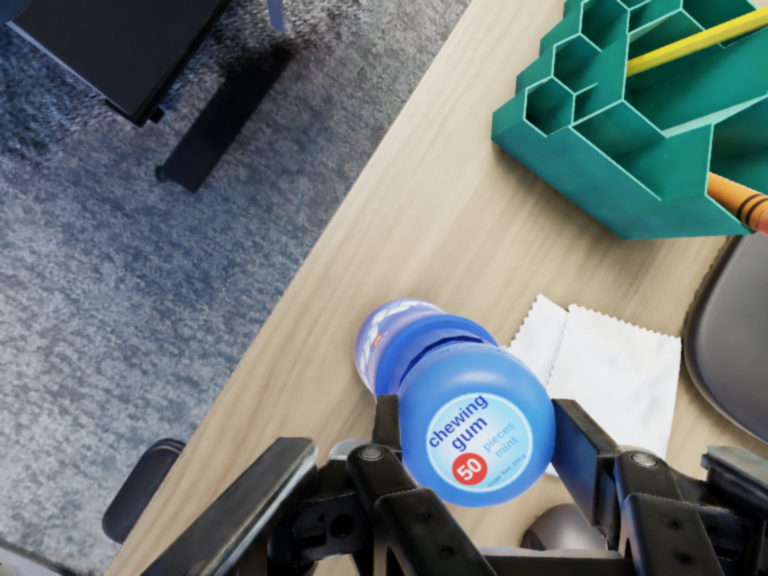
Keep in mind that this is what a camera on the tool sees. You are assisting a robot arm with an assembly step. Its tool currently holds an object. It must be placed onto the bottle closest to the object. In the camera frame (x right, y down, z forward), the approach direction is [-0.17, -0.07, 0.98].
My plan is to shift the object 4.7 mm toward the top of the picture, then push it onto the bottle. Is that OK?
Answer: No. Swing the object's tail end 12° to the right and 5° toward the top of the picture, pivoting on its leading end. Then make that move, and slide it straight on.
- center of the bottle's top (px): (460, 397)
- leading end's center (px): (469, 415)
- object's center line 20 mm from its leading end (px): (478, 442)
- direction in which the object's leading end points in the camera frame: [0.04, -0.16, 0.99]
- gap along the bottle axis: 6.6 mm
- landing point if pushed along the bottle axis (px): (463, 409)
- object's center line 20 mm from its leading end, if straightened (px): (491, 437)
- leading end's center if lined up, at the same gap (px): (466, 403)
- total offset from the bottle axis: 4.9 mm
